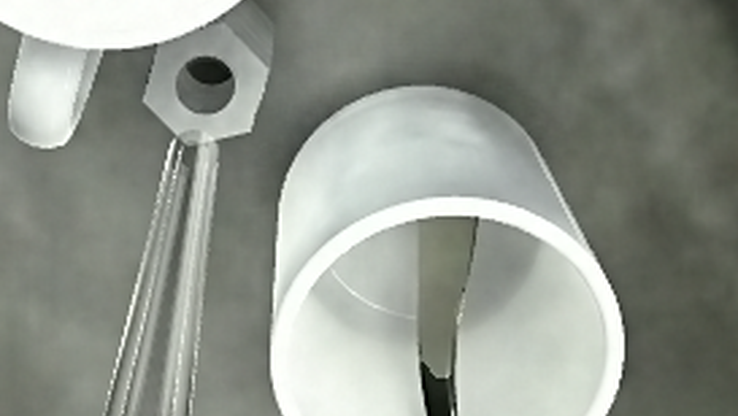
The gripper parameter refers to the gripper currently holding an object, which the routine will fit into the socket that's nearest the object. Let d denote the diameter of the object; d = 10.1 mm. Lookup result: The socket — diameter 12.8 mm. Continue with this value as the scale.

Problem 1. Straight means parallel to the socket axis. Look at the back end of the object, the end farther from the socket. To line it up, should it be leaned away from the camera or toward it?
Away
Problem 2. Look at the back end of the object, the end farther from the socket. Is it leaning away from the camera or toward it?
Toward it
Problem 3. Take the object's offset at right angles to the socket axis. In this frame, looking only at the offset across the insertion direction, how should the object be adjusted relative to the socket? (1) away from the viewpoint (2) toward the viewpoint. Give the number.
2
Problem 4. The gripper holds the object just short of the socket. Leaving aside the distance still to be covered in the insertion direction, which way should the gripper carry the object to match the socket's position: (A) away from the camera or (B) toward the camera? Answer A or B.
B
